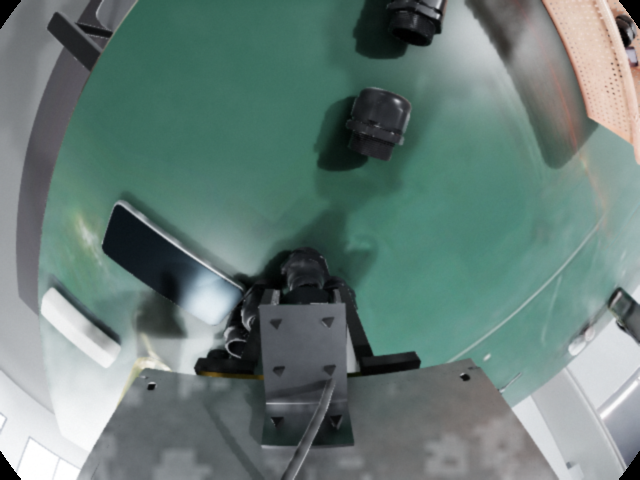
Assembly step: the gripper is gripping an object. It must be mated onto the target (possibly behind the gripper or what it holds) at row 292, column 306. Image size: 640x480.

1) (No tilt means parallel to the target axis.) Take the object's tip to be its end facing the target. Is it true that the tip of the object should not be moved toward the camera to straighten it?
Yes

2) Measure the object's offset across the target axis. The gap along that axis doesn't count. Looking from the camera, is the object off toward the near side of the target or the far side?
Near side

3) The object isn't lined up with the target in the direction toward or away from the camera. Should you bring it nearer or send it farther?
Farther

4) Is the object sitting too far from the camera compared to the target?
No
